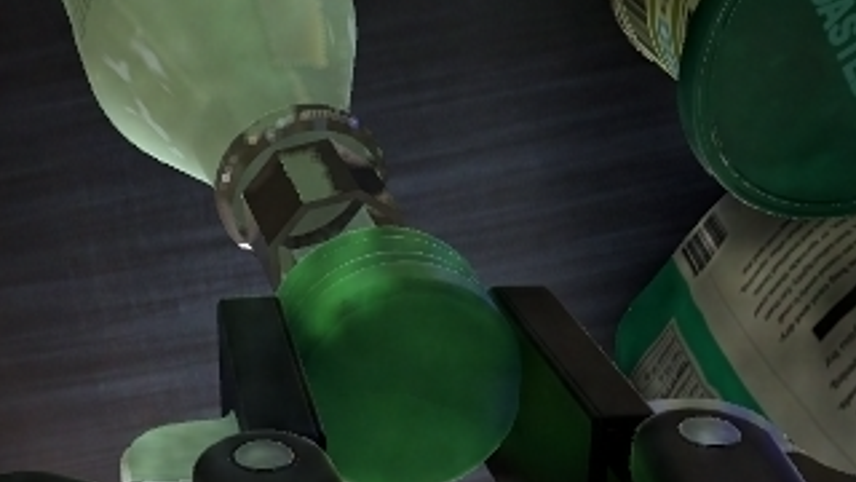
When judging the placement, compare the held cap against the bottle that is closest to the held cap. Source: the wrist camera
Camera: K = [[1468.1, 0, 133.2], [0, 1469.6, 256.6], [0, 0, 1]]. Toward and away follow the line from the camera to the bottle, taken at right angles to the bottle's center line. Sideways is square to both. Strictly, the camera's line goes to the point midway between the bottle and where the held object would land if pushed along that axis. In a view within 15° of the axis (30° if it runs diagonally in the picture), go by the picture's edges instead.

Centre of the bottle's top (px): [337, 253]
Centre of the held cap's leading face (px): [373, 325]
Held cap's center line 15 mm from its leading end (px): [402, 381]
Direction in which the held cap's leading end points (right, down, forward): [-0.06, -0.35, 0.93]
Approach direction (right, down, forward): [-0.19, -0.55, 0.82]
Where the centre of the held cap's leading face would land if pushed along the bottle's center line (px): [299, 190]
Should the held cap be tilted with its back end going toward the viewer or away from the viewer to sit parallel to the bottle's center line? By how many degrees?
Away, 15°
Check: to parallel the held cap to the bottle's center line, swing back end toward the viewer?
No
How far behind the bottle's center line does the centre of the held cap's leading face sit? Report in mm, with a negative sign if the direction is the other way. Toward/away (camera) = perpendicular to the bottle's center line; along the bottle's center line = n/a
-12.4
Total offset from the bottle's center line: 12.4 mm
